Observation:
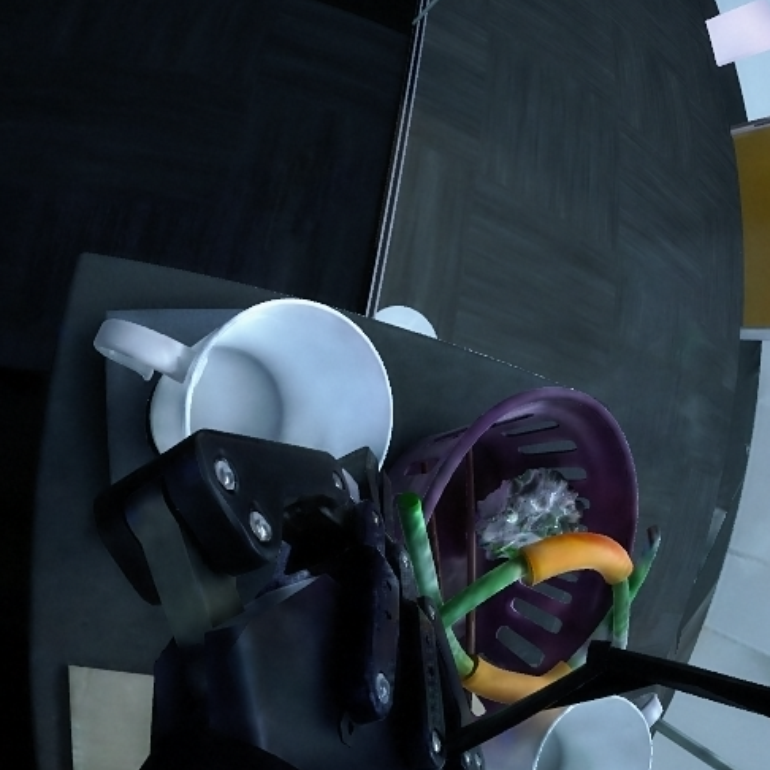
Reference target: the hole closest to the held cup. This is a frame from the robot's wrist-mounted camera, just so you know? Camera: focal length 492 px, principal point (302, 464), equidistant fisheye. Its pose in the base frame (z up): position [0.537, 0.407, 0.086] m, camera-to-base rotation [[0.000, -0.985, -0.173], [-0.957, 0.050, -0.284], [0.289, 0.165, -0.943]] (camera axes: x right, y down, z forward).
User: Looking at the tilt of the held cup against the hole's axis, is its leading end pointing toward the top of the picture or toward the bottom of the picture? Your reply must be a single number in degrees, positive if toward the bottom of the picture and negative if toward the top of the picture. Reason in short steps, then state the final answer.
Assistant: Leading end at (216, 415)
50 mm back along its center line: (260, 416)
If it were straight, that would be at (233, 424)
The difference has a component of 7.3 px toward the top of the picture
At about 2.72 px/mm, that's 7.3 / 2.72 = 2.7 mm
Its back end leans asin(2.7 / 50) = 3° that way, so its leading end points toward the bottom of the picture
Answer: 3

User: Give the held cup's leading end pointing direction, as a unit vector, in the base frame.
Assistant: [-0.05, 0.21, -0.98]

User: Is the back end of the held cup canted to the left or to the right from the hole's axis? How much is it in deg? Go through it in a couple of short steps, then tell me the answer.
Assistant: Leading end at (216, 415)
50 mm back along its center line: (260, 416)
If it were straight, that would be at (233, 424)
The difference has a component of 27.6 px to the right
At about 2.68 px/mm, that's 27.6 / 2.68 = 10.3 mm
Its back end leans asin(10.3 / 50) = 12° that way, so its leading end points to the left
Answer: 12 degrees right

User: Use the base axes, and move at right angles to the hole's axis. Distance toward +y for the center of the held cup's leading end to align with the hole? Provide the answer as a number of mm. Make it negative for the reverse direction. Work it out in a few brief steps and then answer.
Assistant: Move to the right ≈ -0.7 mm, along [0.00, -1.00, 0.00]
Move toward the bottom of the picture ≈ 3.4 mm, along [-1.00, 0.00, 0.00]
y: -0.7 × -1.0 + 3.4 × 0.0 = 0.7 mm
Answer: 0.7

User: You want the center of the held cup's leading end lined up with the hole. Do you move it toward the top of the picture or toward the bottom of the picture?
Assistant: Down

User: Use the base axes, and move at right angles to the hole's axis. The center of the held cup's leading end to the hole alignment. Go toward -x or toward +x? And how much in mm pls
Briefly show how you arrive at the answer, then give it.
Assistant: Move to the right ≈ -0.7 mm, along [0.00, -1.00, 0.00]
Move toward the bottom of the picture ≈ 3.4 mm, along [-1.00, 0.00, 0.00]
x: -0.7 × 0.0 + 3.4 × -1.0 = -3.4 mm
Answer: 3.4 mm -x
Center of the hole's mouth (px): (213, 420)
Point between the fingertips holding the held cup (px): (354, 474)
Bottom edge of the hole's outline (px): (215, 489)
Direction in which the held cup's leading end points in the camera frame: [-0.48, -0.10, 0.87]
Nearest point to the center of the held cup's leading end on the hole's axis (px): (215, 422)
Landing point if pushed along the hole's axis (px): (214, 413)
